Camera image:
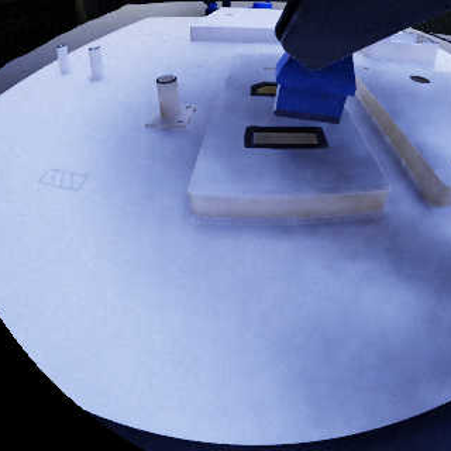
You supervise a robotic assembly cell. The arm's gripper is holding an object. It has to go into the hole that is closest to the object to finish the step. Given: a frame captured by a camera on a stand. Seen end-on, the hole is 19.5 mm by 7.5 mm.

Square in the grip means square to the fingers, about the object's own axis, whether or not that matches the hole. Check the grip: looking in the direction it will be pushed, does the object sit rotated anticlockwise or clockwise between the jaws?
It sits rotated clockwise between the jaws.

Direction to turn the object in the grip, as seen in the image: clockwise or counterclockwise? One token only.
counterclockwise

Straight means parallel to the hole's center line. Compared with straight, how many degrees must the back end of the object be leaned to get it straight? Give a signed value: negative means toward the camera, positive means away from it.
-2.8°

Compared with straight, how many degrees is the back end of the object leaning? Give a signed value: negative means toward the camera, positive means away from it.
+2.8°
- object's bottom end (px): (306, 115)
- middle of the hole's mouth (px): (285, 136)
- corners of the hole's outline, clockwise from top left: (253, 129), (315, 130), (319, 143), (252, 143)
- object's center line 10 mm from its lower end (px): (313, 82)
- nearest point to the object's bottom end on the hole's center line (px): (286, 112)
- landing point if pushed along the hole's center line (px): (303, 139)
